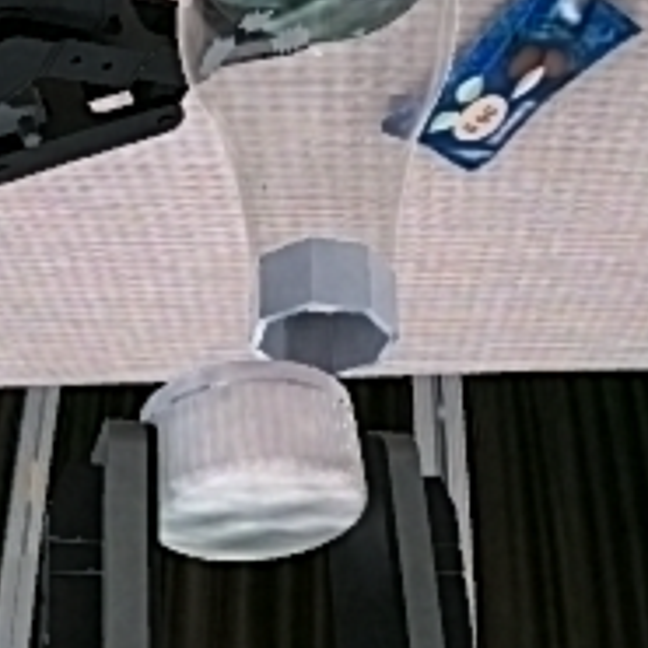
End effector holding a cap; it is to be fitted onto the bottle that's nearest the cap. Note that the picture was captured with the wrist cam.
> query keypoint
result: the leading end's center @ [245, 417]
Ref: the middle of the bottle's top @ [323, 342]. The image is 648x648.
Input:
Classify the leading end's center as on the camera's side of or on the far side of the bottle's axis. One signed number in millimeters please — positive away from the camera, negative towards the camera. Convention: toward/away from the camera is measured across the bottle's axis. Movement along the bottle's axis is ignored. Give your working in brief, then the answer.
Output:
Leading end at [245, 417], bottle at [323, 342]
Gap along the axis ≈ 21.8 mm
Pushed straight on, it lands at [250, 294]
Its miss has a component of 47.4 px towards the camera
Scale that way ≈ 3.17 px/mm
Offset = 47.4 / 3.17 = 15.0 mm
Final answer: -15.0
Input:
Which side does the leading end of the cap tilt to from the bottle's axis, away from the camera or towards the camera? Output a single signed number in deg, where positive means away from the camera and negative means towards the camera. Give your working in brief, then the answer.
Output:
If it were straight, the cap would be seen about 64° from end-on
It's seen about 60° from end-on
Its tail end leans 64 - 60 = 4° towards the camera, so its leading end points away from the camera
Final answer: 4
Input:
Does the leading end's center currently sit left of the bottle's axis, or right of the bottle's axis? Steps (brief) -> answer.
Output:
Leading end at [245, 417], bottle at [323, 342]
Gap along the axis ≈ 21.8 mm
Pushed straight on, it lands at [250, 294]
Its miss has a component of 73.6 px left
Scale that way ≈ 6.03 px/mm
Offset = 73.6 / 6.03 = 12.2 mm
Final answer: left
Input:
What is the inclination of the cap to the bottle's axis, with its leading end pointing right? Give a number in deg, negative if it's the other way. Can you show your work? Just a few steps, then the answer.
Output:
Leading end at [245, 417]
10 mm back along its center line: [251, 478]
If it were straight, that would be at [243, 480]
The difference has a component of 8.5 px right
At about 6.98 px/mm, that's 8.5 / 6.98 = 1.2 mm
Its tail end leans asin(1.2 / 10) = 7° that way, so its leading end points left
Final answer: -7
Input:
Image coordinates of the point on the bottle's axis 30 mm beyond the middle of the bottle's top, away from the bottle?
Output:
[324, 506]
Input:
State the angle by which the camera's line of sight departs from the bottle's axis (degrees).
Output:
60
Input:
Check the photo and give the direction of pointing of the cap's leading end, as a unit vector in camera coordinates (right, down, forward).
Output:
[-0.10, -0.83, 0.54]
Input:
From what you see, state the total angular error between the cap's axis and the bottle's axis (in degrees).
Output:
8
